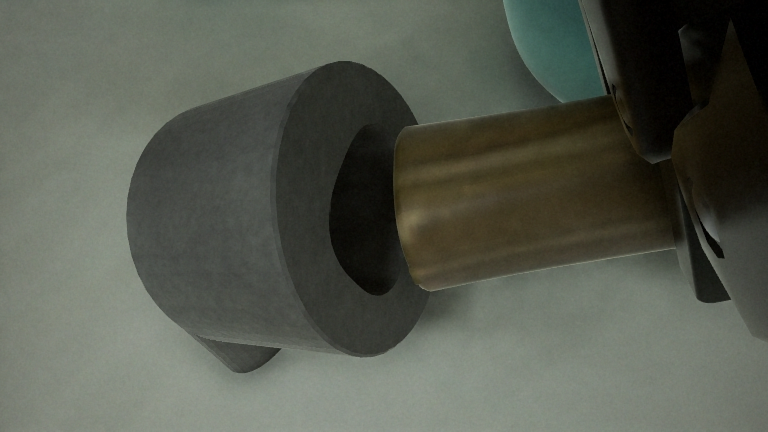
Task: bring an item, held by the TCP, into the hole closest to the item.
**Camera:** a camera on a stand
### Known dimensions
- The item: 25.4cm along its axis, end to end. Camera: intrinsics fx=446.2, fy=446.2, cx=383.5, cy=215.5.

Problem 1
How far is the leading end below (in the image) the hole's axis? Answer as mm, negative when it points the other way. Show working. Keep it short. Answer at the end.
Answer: Leading end at [409, 208], hole at [379, 207]
Gap along the axis ≈ 6.1 mm
Pushed straight in, it lands at [384, 210]
Its miss has a component of 3.6 px toward the bottom of the picture
Scale that way ≈ 4.72 px/mm
Offset = 3.6 / 4.72 = 0.8 mm
Final answer: 0.8
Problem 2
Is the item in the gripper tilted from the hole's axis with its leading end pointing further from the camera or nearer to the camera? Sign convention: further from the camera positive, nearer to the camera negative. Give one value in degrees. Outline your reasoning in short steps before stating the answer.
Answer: If it were straight, the item would be seen about 61° from end-on
It's seen about 79° from end-on
Its rear end leans 79 - 61 = 18° further from the camera, so its leading end points nearer to the camera
Final answer: -18
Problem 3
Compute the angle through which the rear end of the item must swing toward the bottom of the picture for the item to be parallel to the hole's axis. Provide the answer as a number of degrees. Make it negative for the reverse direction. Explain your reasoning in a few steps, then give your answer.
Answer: Leading end at [409, 208]
30 mm back along its center line: [562, 181]
If it were straight, that would be at [563, 194]
The difference has a component of 13.1 px toward the top of the picture
At about 5.56 px/mm, that's 13.1 / 5.56 = 2.4 mm
Its rear end leans asin(2.4 / 30) = 5° that way, so its leading end points toward the bottom of the picture
Final answer: 5
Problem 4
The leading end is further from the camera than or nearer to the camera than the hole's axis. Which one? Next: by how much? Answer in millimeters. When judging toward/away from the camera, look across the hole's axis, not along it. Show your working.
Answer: Leading end at [409, 208], hole at [379, 207]
Gap along the axis ≈ 6.1 mm
Pushed straight in, it lands at [384, 210]
Its miss has a component of 4.0 px further from the camera
Scale that way ≈ 2.51 px/mm
Offset = 4.0 / 2.51 = 1.6 mm
Final answer: Further, 1.6 mm
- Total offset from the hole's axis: 1.8 mm
